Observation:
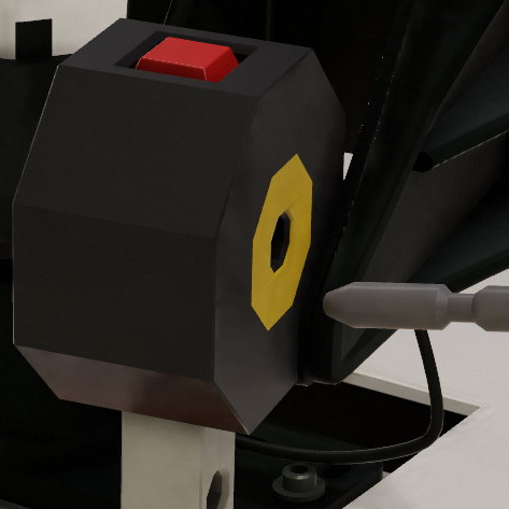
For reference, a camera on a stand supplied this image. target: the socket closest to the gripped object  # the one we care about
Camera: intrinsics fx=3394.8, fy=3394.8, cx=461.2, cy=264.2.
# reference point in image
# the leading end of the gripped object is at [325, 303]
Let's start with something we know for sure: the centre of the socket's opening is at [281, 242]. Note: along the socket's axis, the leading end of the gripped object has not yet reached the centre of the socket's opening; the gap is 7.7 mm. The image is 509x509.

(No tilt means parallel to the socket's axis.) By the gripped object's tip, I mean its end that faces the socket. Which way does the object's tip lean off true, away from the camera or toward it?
Away
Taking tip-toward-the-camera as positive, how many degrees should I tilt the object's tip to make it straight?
3 degrees
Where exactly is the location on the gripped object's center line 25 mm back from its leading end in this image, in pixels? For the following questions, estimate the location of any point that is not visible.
[507, 309]
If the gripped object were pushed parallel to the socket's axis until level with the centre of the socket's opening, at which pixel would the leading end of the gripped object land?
[270, 294]
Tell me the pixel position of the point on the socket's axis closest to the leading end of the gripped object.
[336, 251]
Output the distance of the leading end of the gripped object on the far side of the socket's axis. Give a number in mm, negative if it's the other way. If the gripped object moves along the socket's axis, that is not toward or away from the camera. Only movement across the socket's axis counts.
-0.6
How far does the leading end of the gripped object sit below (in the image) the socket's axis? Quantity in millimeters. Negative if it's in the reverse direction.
7.0
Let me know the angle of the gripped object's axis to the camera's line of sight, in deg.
70°
